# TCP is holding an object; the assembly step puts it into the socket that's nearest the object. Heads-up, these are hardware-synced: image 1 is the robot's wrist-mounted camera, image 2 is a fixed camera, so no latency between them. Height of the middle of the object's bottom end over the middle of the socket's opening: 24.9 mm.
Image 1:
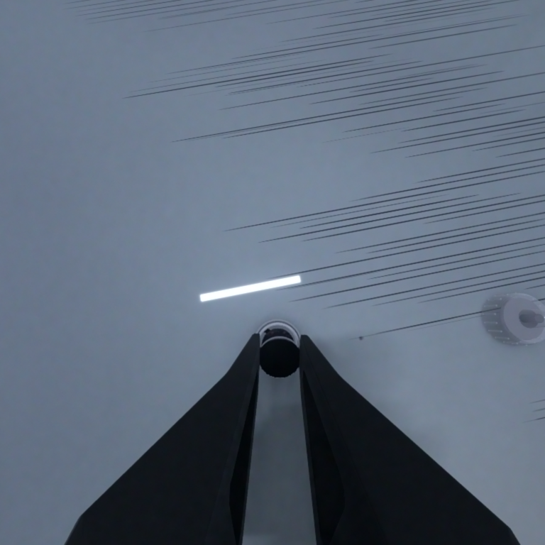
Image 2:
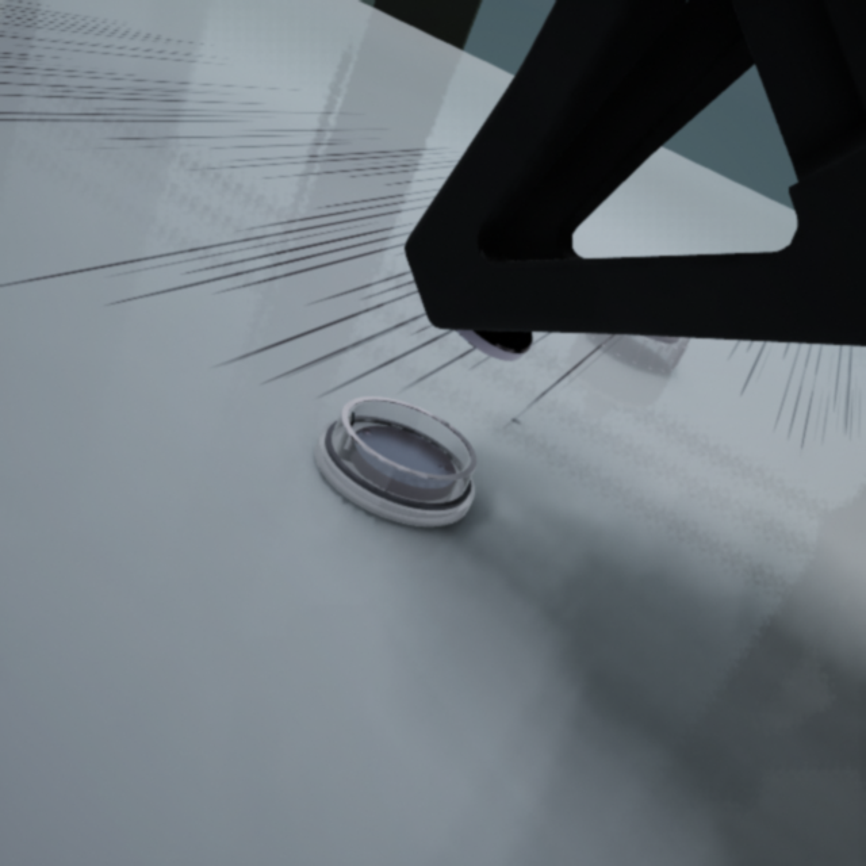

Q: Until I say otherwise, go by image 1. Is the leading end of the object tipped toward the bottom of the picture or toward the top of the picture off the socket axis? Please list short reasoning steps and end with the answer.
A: Leading end at [279, 355]
10 mm back along its center line: [279, 367]
If it were straight, that would be at [280, 359]
The difference has a component of 8.5 px toward the bottom of the picture
At about 2.45 px/mm, that's 8.5 / 2.45 = 3.5 mm
Its rear end leans asin(3.5 / 10) = 20° that way, so its leading end points toward the top of the picture
Answer: Up
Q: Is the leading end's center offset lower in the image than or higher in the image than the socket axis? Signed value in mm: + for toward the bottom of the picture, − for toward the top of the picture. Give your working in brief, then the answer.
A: Leading end at [279, 355], socket at [277, 344]
Gap along the axis ≈ 24.9 mm
Pushed straight in, it lands at [278, 348]
Its miss has a component of 3.5 px toward the bottom of the picture
Scale that way ≈ 1.79 px/mm
Offset = 3.5 / 1.79 = 2.0 mm
Answer: +2.0
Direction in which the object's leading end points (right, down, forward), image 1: [0.01, -0.16, 0.99]
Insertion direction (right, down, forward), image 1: [0.01, 0.19, 0.98]
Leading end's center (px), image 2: [475, 316]
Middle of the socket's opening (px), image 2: [410, 435]
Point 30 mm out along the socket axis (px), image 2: [477, 283]
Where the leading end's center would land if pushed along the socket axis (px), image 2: [419, 441]
